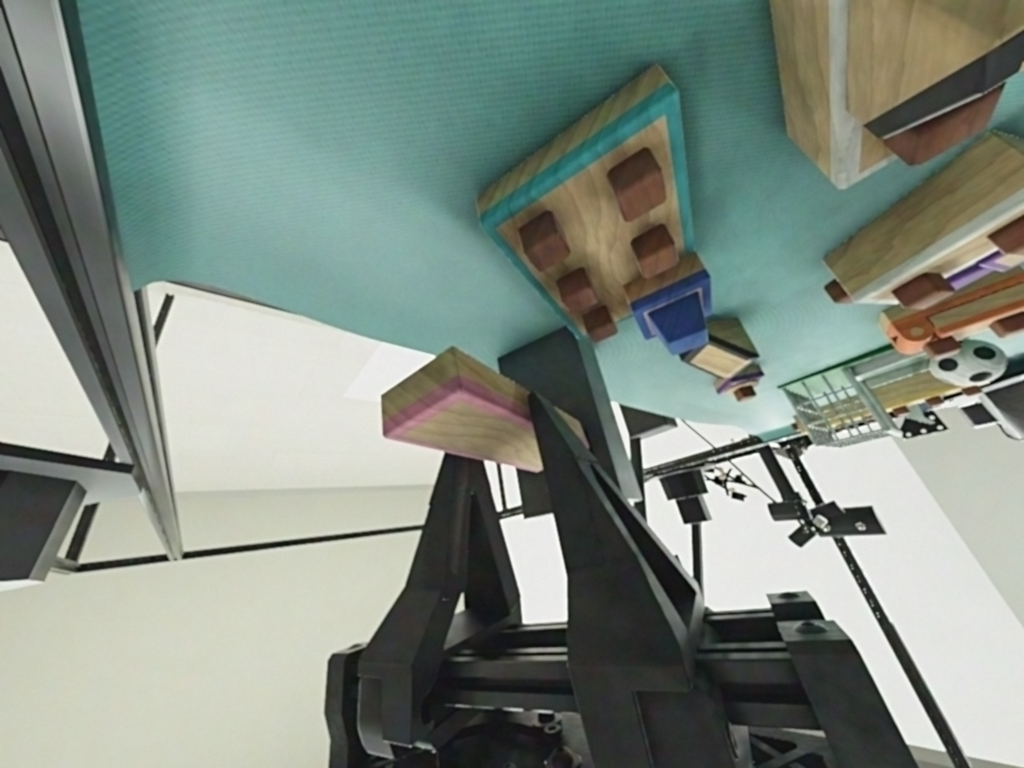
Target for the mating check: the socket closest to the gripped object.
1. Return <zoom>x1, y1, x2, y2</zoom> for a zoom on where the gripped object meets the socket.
<zoom>370, 290, 620, 540</zoom>
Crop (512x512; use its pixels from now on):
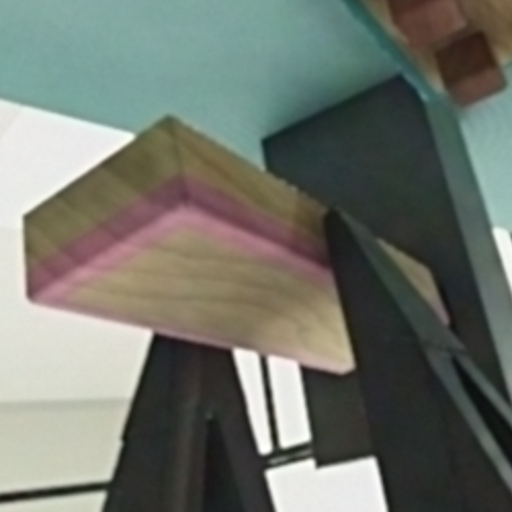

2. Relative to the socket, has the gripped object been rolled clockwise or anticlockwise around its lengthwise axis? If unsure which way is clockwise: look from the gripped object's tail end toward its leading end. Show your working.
Across its leading end, its midline runs from [374, 292] to [394, 350]
Matched to the socket, that would run from [377, 291] to [390, 352]
So it's rolled about 7° anticlockwise
Answer: Anticlockwise

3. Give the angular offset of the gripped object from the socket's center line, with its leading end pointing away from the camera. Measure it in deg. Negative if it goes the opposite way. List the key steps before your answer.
Leading end at [384, 321]
50 mm back along its center line: [274, 278]
If it were straight, that would be at [277, 284]
The difference has a component of 5.1 px further from the camera
At about 4.29 px/mm, that's 5.1 / 4.29 = 1.2 mm
Its tail end leans asin(1.2 / 50) = 1° that way, so its leading end points nearer to the camera
Answer: -1

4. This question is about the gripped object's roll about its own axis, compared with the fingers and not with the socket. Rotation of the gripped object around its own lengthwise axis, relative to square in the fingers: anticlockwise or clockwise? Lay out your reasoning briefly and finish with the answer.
Across its leading end, its midline runs from [374, 292] to [394, 350]
Square in the fingers, that would run from [377, 291] to [391, 352]
So it's rolled about 7° anticlockwise
Answer: Anticlockwise

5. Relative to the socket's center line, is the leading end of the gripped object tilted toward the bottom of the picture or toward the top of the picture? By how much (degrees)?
Down, 1°

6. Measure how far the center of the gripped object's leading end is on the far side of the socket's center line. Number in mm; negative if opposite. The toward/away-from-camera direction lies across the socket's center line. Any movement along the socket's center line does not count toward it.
-2.2

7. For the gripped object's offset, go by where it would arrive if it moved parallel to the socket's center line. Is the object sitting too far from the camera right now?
No
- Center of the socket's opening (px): [389, 324]
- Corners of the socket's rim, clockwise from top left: [327, 308], [440, 271], [459, 341], [339, 374]
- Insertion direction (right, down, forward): [0.52, 0.29, 0.80]
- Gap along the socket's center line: 8.3 mm
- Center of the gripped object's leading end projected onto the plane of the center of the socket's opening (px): [397, 325]
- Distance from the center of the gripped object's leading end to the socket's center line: 2.2 mm
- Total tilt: 2°
